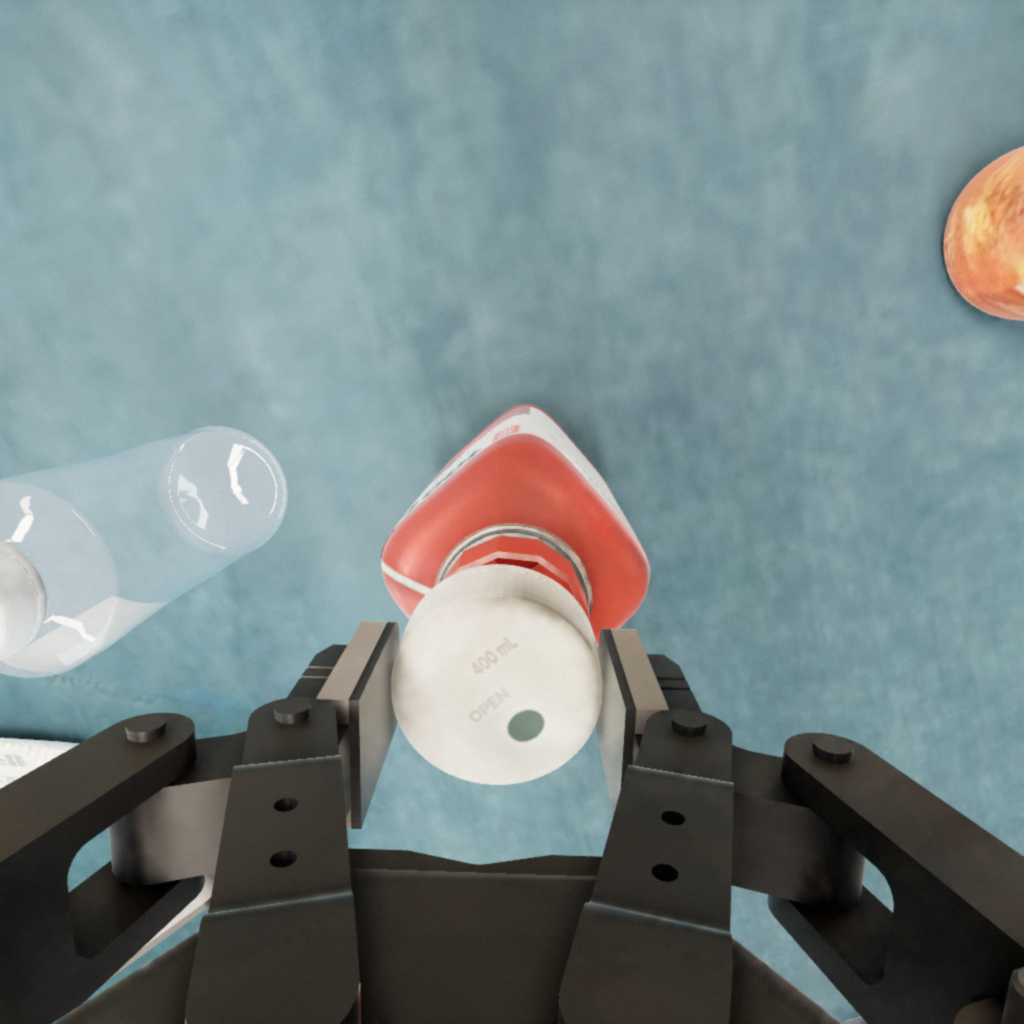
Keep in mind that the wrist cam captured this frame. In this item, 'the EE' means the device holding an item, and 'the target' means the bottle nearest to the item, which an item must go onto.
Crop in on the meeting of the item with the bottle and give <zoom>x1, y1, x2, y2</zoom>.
<zoom>350, 480, 650, 780</zoom>
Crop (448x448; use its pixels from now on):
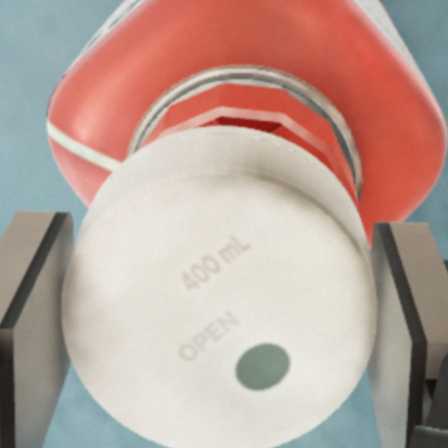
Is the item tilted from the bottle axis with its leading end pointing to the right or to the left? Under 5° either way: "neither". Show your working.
Leading end at x=223, y=260
10 mm back along its center line: x=220, y=294
If it were straight, that would be at x=220, y=289
The difference has a component of 1.0 px to the right
At about 7.57 px/mm, that's 1.0 / 7.57 = 0.1 mm
Its tail end leans asin(0.1 / 10) = 1° that way, so its leading end points to the left
=> neither
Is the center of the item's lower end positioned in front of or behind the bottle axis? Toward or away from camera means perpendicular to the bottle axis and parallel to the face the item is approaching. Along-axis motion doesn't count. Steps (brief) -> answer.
Leading end at x=223, y=260, bottle at x=238, y=221
Gap along the axis ≈ 7.5 mm
Pushed straight on, it lands at x=225, y=241
Its miss has a component of 21.0 px away from the viewer
Scale that way ≈ 6.47 px/mm
Offset = 21.0 / 6.47 = 3.2 mm
=> Behind
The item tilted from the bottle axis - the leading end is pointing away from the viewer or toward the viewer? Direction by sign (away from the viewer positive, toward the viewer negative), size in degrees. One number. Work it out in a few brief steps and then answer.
If it were straight, the item would be seen about 22° from end-on
It's seen about 26° from end-on
Its tail end leans 26 - 22 = 4° away from the viewer, so its leading end points toward the viewer
=> -4
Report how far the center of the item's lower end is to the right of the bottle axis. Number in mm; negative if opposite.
-1.7
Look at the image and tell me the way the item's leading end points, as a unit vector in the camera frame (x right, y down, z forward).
[0.02, -0.27, 0.96]
